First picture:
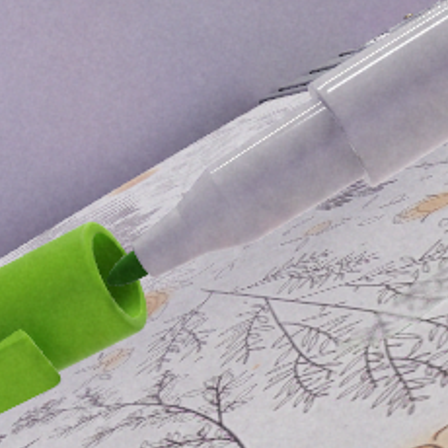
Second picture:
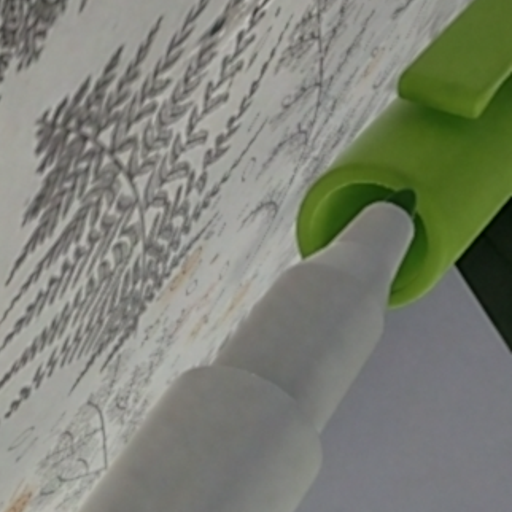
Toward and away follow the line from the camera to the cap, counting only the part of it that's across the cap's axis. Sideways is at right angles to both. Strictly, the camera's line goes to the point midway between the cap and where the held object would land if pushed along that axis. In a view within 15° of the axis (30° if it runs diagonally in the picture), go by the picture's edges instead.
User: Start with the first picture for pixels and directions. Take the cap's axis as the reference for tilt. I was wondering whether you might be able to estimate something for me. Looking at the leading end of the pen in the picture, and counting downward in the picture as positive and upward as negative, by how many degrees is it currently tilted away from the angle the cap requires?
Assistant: +6°
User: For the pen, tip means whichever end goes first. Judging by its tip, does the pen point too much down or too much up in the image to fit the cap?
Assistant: down
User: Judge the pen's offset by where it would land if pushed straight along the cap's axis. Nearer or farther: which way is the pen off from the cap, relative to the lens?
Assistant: Nearer
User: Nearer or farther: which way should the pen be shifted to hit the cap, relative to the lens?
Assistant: Farther
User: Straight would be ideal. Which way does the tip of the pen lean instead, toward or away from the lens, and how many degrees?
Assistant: Toward the lens, 9°
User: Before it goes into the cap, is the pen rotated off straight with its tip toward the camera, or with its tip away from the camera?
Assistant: It's rotated with its tip toward the camera.
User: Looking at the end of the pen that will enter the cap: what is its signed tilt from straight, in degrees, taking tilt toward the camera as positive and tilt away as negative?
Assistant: 9°
